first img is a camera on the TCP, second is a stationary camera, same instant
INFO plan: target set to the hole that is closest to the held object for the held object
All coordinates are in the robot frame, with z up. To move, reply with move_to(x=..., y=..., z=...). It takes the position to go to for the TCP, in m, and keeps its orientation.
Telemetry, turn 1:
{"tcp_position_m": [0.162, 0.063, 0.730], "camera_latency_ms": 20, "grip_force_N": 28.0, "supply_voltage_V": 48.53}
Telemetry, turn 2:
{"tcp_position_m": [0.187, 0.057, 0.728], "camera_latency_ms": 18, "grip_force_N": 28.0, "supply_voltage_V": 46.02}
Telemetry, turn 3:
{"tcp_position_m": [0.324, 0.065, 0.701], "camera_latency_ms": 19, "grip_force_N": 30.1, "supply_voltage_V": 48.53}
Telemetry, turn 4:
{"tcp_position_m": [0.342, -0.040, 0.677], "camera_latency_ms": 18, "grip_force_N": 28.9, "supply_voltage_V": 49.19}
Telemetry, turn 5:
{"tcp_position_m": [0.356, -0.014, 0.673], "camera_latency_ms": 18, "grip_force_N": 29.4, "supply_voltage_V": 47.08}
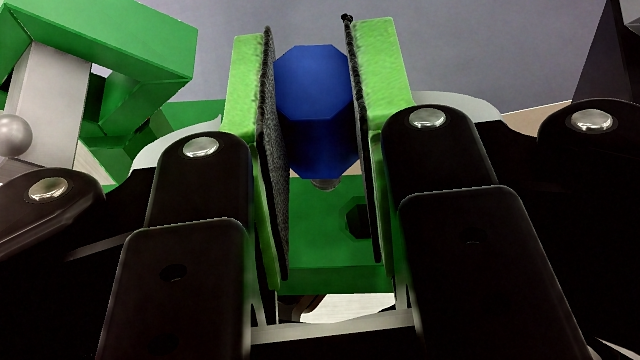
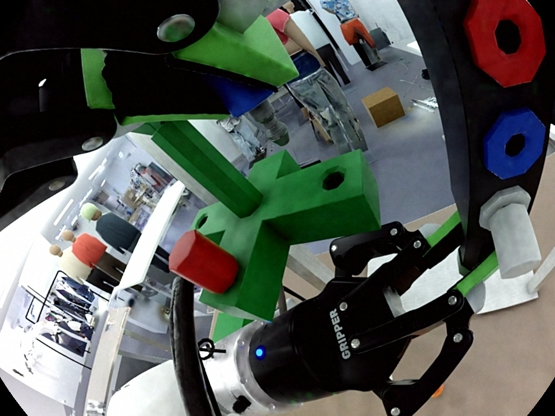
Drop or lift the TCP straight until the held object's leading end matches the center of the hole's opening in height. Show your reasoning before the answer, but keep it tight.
Now at [0.356, -0.014, 0.673]
Move by [0.000, 0.000, -0.021]
x: 0.356 + 0.000 = 0.356
y: -0.014 + 0.000 = -0.014
z: 0.673 - 0.021 = 0.652
Answer: move_to(x=0.356, y=-0.014, z=0.652)

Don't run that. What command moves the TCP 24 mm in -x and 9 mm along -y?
move_to(x=0.332, y=-0.023, z=0.673)

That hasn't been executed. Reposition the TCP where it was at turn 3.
move_to(x=0.324, y=0.065, z=0.701)
